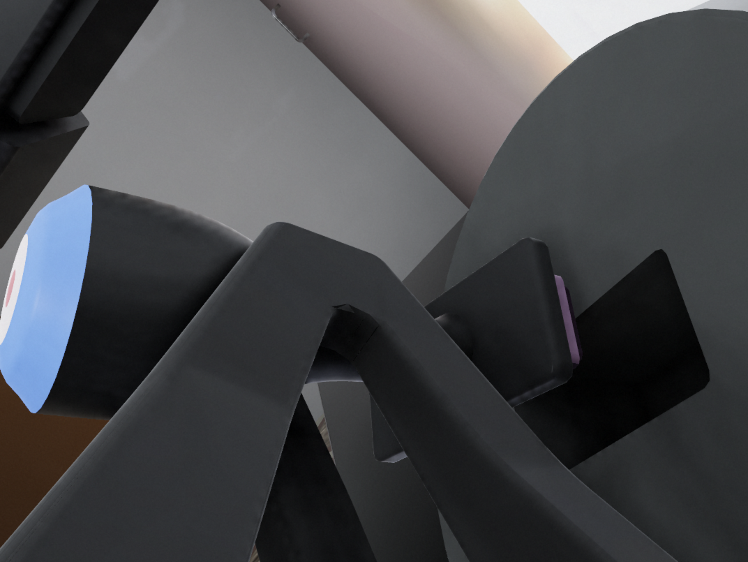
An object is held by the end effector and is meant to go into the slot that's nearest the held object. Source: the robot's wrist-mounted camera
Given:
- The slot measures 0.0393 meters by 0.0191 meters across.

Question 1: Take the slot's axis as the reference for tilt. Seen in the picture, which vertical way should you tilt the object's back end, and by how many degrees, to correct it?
Down, 3°

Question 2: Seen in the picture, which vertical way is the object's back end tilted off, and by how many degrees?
Up, 3°

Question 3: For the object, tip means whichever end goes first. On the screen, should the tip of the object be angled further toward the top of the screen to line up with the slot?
Yes

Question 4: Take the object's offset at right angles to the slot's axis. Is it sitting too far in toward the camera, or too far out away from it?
Too far out away from it

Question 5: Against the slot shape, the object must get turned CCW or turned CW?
CCW

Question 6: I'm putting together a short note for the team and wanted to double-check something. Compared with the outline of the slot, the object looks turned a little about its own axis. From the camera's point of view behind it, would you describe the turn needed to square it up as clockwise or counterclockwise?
Counterclockwise

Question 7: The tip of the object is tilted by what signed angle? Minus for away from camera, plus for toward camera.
-9°

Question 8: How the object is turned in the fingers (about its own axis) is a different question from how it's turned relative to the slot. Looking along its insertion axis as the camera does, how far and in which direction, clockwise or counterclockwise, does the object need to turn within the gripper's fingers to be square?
It needs to turn 20° counterclockwise in the fingers.

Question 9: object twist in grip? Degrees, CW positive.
+20°
